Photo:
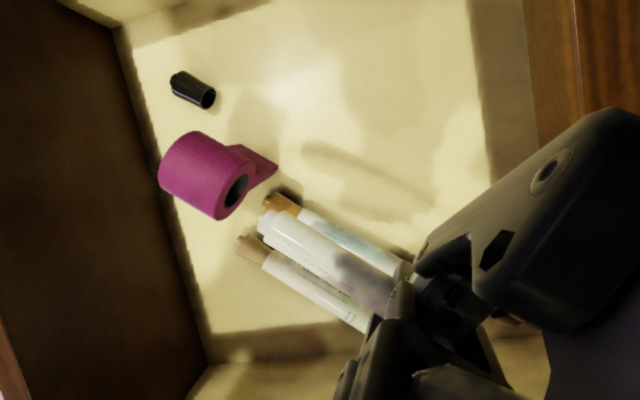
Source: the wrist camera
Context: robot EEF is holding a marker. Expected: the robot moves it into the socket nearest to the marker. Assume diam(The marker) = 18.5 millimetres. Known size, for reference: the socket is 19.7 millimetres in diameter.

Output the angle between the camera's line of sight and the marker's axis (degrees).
68.4
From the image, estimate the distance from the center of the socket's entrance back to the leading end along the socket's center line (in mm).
19.8
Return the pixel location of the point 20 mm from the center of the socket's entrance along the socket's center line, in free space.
(268, 209)
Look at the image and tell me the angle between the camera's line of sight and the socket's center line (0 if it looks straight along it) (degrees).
71.2
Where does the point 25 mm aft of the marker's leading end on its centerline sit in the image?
(300, 242)
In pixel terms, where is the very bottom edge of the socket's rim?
(226, 207)
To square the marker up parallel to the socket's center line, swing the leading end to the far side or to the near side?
Near side
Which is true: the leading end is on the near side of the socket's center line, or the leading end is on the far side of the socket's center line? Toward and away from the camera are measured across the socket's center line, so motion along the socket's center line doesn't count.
Near side
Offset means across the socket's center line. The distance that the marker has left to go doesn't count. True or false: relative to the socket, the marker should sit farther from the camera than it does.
True
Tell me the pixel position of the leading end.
(259, 216)
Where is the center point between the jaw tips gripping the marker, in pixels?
(406, 300)
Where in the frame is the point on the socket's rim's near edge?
(231, 187)
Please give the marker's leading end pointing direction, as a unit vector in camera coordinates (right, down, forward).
[-0.85, -0.49, 0.22]
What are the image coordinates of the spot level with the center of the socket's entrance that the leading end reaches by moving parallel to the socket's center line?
(225, 197)
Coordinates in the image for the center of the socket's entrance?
(236, 191)
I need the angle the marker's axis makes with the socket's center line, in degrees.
9.4
